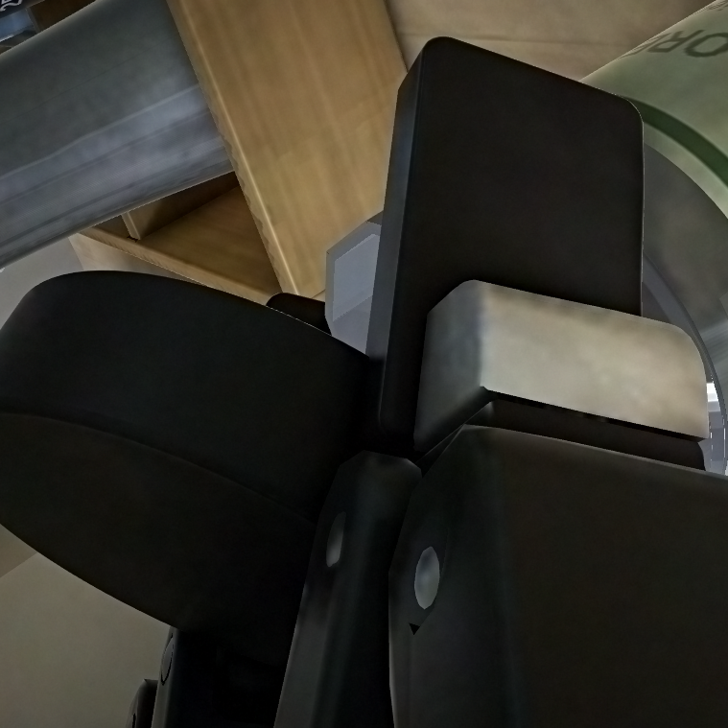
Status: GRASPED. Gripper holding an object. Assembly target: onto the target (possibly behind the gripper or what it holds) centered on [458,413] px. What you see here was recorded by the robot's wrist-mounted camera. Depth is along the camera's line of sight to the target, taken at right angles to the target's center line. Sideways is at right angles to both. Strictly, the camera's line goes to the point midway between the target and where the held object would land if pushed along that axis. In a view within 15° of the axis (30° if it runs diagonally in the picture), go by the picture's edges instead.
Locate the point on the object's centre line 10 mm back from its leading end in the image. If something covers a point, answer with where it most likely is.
(214, 532)
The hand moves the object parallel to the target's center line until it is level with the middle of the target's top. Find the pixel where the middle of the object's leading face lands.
(408, 337)
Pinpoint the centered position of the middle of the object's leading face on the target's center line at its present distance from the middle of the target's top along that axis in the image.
(316, 521)
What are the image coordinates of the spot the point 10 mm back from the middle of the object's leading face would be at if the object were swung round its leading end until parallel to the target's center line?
(173, 500)
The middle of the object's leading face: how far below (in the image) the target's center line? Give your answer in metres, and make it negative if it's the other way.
-0.009
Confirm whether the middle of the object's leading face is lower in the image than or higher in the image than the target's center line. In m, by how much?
Higher, 0.009 m
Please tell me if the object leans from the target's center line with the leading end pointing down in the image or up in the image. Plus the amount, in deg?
Up, 27 deg
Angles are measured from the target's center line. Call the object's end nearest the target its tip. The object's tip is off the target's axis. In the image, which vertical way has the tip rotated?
Up
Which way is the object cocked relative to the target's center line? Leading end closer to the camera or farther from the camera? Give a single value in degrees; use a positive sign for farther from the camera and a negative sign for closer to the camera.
6
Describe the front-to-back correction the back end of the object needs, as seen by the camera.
Leaning away from the camera
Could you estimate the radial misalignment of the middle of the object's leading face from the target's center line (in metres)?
0.009 m
